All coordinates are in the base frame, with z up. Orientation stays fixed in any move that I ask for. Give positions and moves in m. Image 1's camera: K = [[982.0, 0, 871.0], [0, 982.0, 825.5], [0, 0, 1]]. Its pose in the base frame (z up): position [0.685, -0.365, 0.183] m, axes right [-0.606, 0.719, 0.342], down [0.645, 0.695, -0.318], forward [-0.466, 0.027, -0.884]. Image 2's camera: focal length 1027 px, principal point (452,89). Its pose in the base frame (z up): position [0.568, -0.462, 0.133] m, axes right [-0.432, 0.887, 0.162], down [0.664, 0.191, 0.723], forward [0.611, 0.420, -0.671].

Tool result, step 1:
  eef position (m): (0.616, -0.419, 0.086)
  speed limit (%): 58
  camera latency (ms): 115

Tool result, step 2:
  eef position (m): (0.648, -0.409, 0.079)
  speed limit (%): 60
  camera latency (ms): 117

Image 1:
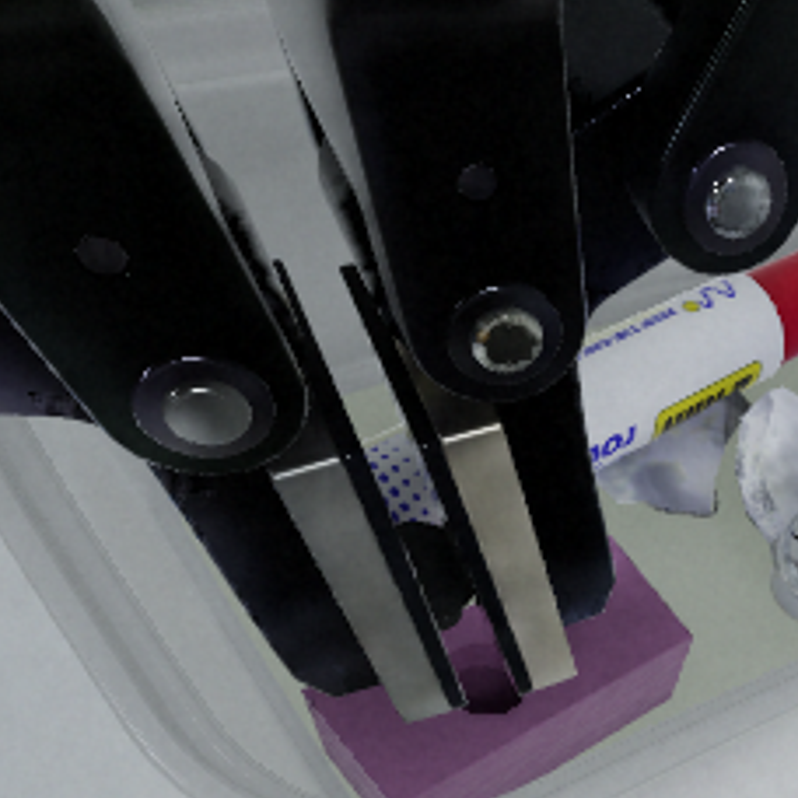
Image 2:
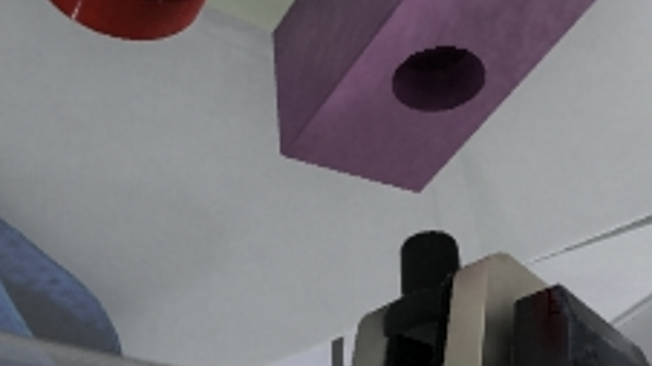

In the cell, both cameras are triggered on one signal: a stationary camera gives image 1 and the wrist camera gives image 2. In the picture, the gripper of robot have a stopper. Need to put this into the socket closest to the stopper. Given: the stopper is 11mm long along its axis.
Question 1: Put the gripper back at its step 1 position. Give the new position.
(0.616, -0.419, 0.086)
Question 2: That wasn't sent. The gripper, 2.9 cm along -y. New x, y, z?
(0.648, -0.438, 0.079)
